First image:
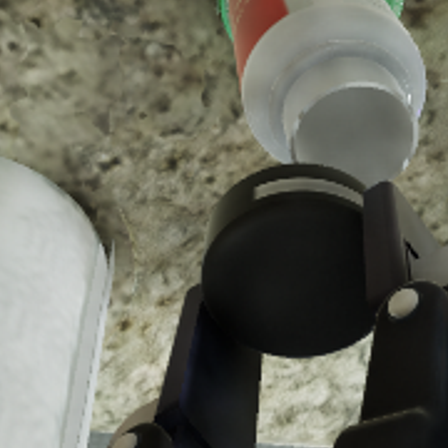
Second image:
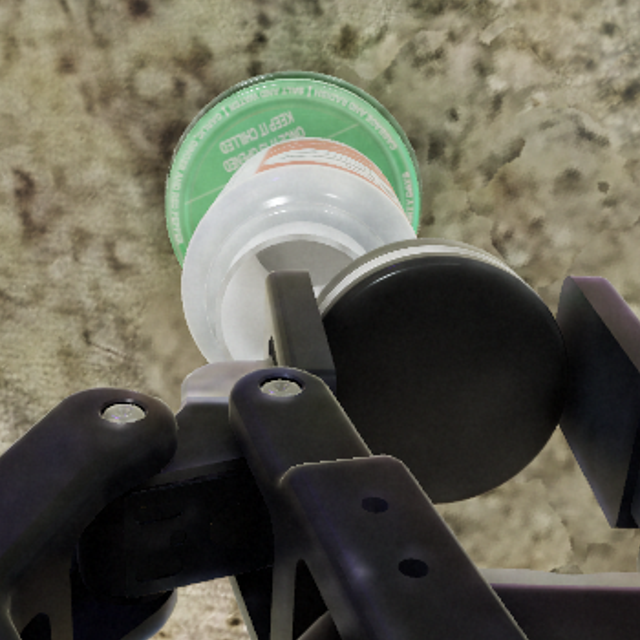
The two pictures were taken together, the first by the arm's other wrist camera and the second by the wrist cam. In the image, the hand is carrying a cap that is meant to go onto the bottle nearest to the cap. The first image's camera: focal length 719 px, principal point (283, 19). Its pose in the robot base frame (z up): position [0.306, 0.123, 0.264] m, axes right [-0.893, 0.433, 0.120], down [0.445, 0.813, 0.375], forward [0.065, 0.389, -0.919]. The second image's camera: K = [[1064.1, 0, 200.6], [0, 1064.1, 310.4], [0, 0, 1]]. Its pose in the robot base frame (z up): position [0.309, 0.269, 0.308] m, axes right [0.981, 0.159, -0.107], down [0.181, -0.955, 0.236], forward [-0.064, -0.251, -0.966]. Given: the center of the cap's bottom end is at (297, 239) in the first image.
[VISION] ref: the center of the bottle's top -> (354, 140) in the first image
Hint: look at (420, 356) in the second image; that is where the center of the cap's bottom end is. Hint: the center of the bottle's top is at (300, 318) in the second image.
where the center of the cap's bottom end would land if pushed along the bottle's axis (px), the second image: (410, 324)
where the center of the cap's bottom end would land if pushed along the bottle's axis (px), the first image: (286, 183)
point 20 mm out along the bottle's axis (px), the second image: (298, 348)
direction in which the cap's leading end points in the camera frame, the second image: [0.03, -0.29, 0.96]
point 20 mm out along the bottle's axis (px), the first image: (374, 189)
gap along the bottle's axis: 20.7 mm
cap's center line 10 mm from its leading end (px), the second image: (431, 378)
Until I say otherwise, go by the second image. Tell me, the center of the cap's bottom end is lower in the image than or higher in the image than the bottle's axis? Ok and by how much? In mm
0.6 mm lower
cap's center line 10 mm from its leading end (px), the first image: (299, 272)
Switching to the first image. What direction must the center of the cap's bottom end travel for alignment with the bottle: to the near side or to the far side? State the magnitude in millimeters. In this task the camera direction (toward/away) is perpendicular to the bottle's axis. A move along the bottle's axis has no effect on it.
6.2 mm to the near side
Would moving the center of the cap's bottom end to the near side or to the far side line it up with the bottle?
near side
